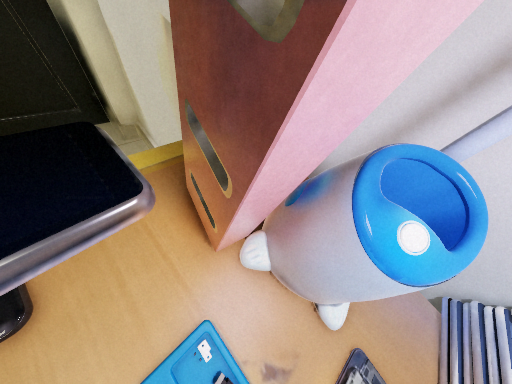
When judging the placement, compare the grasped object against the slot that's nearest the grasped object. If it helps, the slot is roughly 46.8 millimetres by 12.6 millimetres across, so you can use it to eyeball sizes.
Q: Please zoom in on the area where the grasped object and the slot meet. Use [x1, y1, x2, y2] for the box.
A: [0, 0, 300, 300]
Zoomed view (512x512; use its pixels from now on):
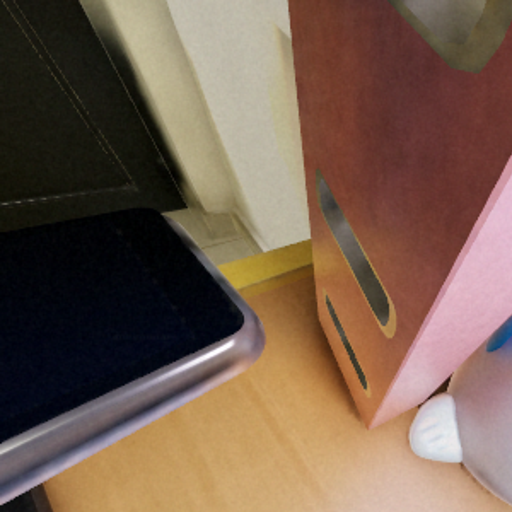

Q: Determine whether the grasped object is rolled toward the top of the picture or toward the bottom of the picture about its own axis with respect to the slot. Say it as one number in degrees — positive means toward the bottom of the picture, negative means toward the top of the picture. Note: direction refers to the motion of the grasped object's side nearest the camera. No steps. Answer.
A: -7

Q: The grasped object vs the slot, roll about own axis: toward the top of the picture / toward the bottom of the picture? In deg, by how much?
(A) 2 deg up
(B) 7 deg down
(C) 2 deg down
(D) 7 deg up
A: D

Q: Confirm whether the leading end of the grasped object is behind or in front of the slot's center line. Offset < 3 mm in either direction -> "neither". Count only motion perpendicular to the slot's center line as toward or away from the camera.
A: neither

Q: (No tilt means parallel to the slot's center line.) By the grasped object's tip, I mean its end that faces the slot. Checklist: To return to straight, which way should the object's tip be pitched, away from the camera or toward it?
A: The tip should be pitched 11° toward the camera.

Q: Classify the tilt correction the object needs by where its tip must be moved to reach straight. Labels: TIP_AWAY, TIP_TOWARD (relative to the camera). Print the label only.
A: TIP_TOWARD

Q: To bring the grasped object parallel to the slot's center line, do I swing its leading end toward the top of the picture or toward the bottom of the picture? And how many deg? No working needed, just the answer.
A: Down, 10 deg

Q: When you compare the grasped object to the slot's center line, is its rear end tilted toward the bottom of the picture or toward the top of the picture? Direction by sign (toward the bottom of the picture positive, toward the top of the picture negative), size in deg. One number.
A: 10

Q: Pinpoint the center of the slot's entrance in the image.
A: (350, 249)

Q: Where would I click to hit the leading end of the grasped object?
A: (222, 274)

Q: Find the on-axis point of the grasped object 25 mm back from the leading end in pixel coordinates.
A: (54, 332)

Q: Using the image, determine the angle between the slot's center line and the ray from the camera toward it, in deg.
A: 73 deg

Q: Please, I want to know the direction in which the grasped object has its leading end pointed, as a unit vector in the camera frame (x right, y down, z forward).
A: [0.66, -0.49, 0.57]

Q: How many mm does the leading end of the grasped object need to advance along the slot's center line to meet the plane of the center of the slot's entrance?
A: 29 mm

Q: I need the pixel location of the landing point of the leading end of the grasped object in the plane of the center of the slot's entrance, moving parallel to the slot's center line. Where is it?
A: (351, 252)
